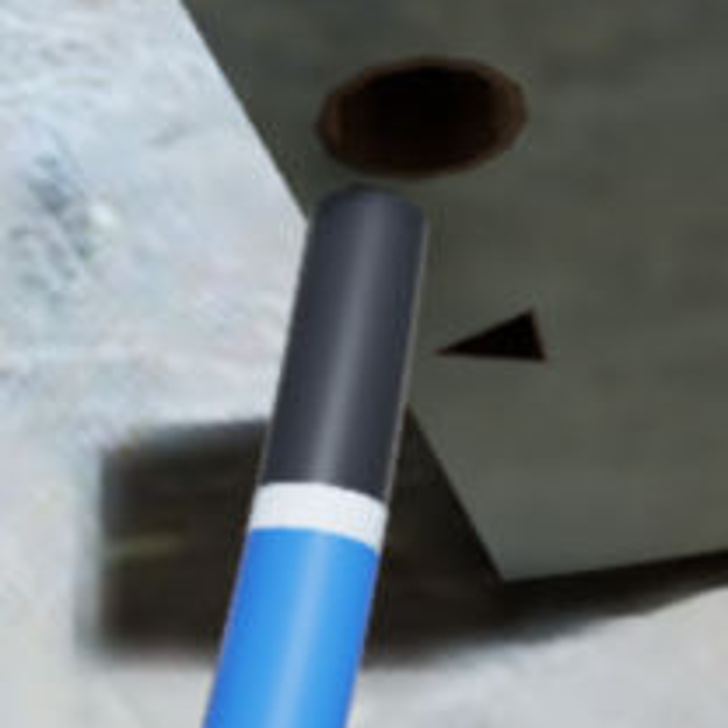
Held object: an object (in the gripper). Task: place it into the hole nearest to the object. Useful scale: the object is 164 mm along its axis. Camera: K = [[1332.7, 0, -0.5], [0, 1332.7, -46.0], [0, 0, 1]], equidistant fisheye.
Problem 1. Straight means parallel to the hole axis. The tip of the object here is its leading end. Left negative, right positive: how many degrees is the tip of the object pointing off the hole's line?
9°

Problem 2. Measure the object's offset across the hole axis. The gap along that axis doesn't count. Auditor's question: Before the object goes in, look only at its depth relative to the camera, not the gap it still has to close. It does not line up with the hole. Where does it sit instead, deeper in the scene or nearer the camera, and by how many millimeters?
Deeper in the scene, 5.2 mm

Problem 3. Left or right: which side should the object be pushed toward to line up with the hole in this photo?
right
